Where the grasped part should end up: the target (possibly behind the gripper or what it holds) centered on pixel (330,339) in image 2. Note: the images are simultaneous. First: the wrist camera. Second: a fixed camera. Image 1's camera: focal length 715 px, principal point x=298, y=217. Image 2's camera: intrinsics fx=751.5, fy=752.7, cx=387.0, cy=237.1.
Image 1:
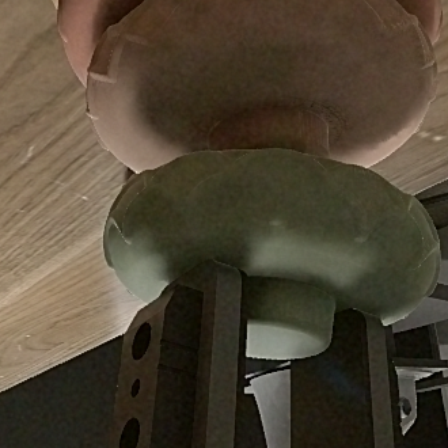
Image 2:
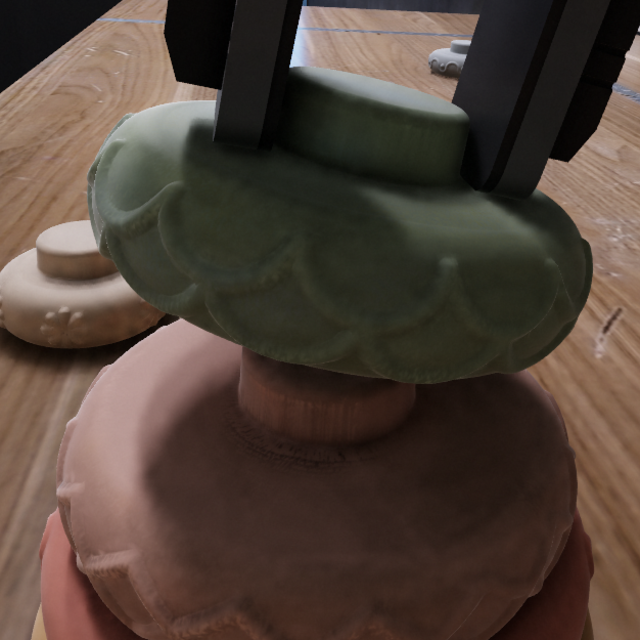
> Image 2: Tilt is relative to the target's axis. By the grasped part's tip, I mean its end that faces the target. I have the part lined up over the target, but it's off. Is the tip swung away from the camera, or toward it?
Toward the camera.
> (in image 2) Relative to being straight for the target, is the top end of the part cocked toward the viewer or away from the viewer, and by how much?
Away from the viewer, 4°
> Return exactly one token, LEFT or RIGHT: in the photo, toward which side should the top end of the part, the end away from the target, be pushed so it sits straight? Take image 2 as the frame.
LEFT
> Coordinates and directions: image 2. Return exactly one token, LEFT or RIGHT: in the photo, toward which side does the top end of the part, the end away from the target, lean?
RIGHT
